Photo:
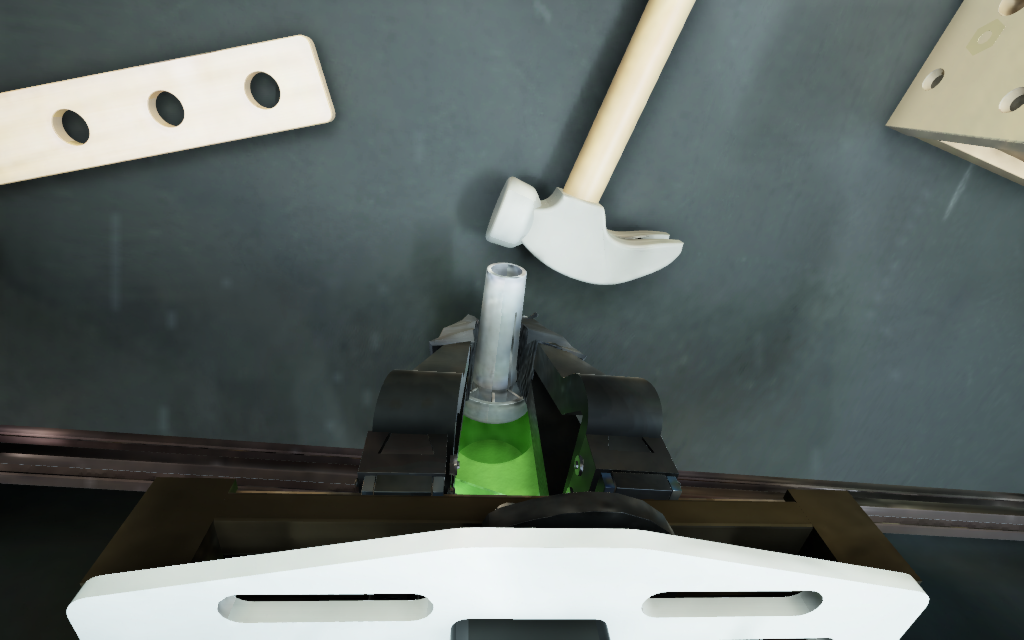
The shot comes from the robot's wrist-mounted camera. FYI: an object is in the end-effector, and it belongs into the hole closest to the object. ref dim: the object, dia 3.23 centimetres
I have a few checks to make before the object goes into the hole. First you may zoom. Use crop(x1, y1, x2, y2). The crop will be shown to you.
crop(340, 230, 650, 540)
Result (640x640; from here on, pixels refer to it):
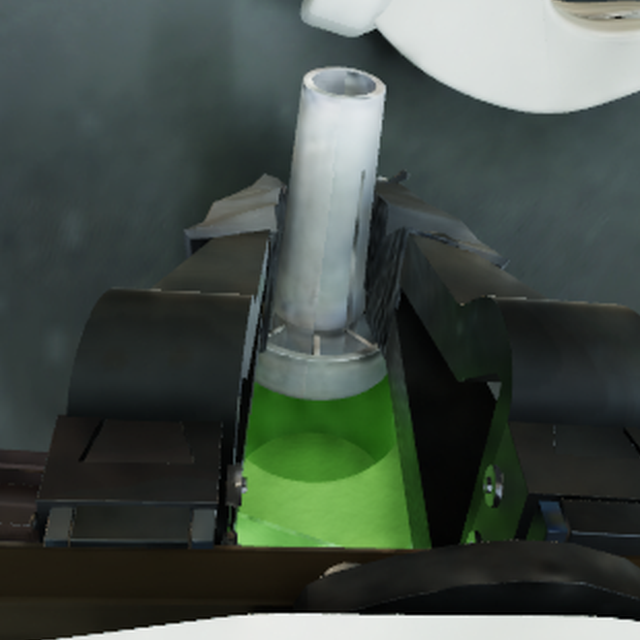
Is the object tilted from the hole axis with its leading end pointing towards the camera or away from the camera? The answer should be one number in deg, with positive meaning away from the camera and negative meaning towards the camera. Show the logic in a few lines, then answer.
Leading end at [311, 349]
50 mm back along its center line: [340, 113]
If it were straight, that would be at [320, 144]
The difference has a component of 37.6 px away from the camera
At about 3.68 px/mm, that's 37.6 / 3.68 = 10.2 mm
Its back end leans asin(10.2 / 50) = 12° that way, so its leading end points towards the camera
Answer: -12
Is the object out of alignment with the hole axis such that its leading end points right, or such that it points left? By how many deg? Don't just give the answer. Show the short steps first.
Leading end at [311, 349]
50 mm back along its center line: [340, 113]
If it were straight, that would be at [320, 144]
The difference has a component of 19.4 px right
At about 6.07 px/mm, that's 19.4 / 6.07 = 3.2 mm
Its back end leans asin(3.2 / 50) = 4° that way, so its leading end points left
Answer: Left, 4°
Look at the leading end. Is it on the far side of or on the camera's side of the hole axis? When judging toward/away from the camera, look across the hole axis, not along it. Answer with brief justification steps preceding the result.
Leading end at [311, 349], hole at [314, 402]
Gap along the axis ≈ 3.4 mm
Pushed straight in, it lands at [311, 360]
Its miss has a component of 41.5 px away from the camera
Scale that way ≈ 4.17 px/mm
Offset = 41.5 / 4.17 = 10.0 mm
Answer: Far side
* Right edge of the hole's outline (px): [406, 405]
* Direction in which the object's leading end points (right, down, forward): [-0.12, 0.87, 0.48]
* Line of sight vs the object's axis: 52°
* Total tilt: 12°
